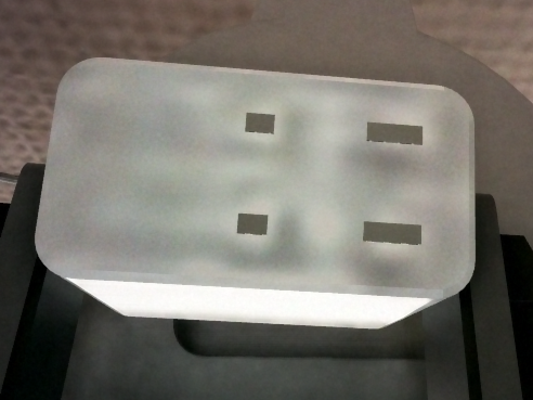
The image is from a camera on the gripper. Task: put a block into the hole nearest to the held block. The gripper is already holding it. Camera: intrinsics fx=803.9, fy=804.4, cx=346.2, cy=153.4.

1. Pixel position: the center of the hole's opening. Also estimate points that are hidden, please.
(335, 267)
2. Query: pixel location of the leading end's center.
(259, 245)
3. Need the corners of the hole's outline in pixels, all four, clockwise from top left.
(184, 177), (480, 189), (492, 360), (170, 356)
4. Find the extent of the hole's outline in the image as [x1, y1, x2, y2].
[170, 177, 492, 360]
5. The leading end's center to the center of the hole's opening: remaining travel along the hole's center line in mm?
6 mm
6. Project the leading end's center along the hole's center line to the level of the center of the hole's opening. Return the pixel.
(258, 254)
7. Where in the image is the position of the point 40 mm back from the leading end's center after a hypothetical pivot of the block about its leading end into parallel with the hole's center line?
(265, 162)
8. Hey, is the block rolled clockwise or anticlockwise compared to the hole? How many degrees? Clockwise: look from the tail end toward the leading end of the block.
Clockwise, 2°
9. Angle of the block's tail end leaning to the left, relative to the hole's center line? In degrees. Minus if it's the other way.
-1
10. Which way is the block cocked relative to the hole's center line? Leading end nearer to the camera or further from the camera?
Further
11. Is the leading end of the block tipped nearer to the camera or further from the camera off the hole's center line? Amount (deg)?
Further, 6°
